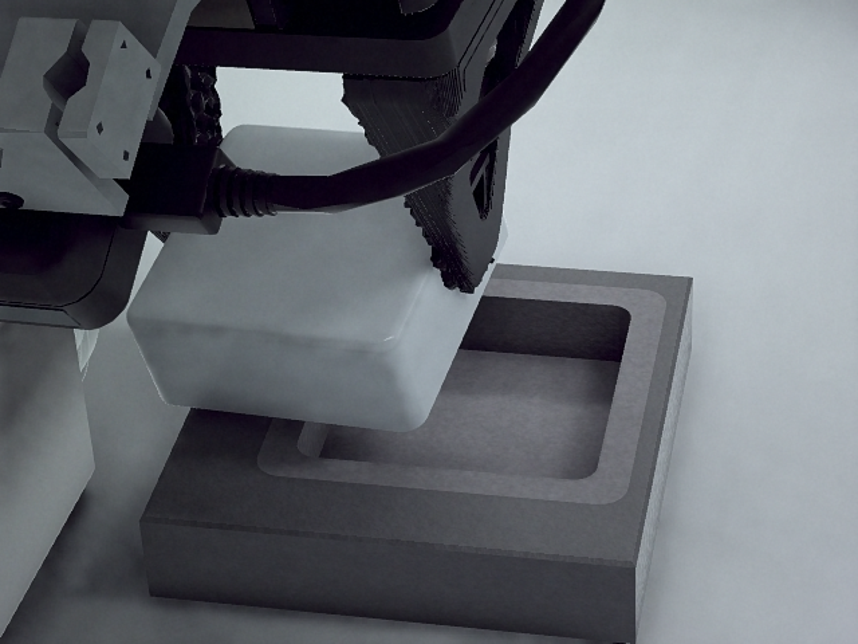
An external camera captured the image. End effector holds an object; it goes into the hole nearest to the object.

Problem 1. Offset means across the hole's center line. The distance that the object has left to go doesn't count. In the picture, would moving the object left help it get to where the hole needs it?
No
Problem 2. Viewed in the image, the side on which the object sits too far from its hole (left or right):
Left
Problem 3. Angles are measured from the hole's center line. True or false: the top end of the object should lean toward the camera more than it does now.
False
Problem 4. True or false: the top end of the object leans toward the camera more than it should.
True
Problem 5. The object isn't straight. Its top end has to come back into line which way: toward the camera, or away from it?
away
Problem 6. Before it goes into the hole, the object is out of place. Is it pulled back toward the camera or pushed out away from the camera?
Pushed out
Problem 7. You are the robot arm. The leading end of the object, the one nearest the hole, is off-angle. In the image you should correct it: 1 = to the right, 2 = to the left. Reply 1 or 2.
2
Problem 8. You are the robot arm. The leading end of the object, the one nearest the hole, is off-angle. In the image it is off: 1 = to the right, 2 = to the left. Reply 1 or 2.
1
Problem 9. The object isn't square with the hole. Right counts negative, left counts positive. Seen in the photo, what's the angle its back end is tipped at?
11.0°
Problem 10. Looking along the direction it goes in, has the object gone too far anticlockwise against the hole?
No
